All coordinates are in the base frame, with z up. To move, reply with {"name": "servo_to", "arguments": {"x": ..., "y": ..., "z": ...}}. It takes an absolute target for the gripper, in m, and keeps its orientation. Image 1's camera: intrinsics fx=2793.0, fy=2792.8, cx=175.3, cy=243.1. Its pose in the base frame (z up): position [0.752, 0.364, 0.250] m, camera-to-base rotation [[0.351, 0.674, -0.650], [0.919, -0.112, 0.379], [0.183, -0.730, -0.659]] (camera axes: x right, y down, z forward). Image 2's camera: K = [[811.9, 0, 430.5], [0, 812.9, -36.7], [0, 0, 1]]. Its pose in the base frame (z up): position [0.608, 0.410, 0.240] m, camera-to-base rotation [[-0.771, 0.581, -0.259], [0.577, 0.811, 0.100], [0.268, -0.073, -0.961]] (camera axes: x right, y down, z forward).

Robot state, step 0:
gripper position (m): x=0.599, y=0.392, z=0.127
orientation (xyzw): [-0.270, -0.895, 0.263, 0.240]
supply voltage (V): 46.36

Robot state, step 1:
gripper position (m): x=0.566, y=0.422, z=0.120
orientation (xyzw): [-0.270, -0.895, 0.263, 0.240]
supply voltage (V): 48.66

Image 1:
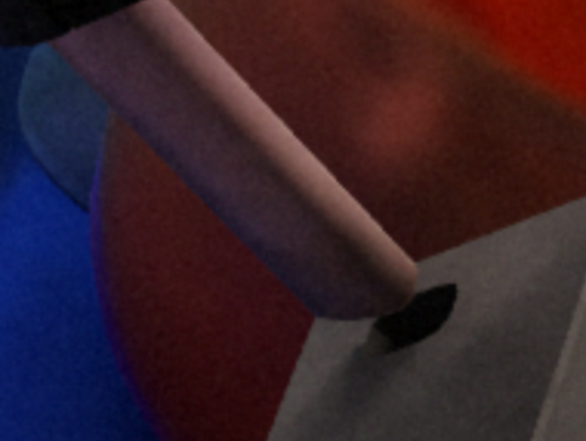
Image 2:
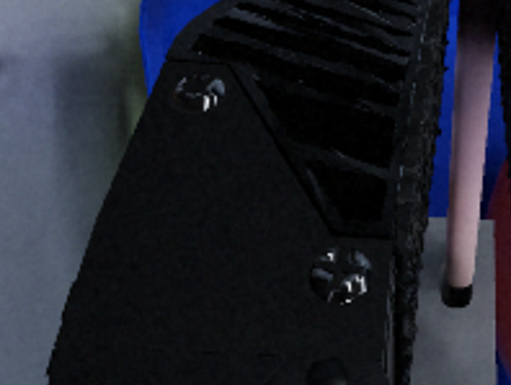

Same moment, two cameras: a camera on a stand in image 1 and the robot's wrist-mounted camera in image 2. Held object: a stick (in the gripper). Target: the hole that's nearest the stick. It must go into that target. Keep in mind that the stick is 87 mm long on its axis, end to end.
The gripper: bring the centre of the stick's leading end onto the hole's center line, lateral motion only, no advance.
{"name": "servo_to", "arguments": {"x": 0.567, "y": 0.422, "z": 0.121}}

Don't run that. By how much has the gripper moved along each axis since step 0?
x=-0.033, y=0.030, z=-0.007

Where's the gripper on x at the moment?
0.566 m
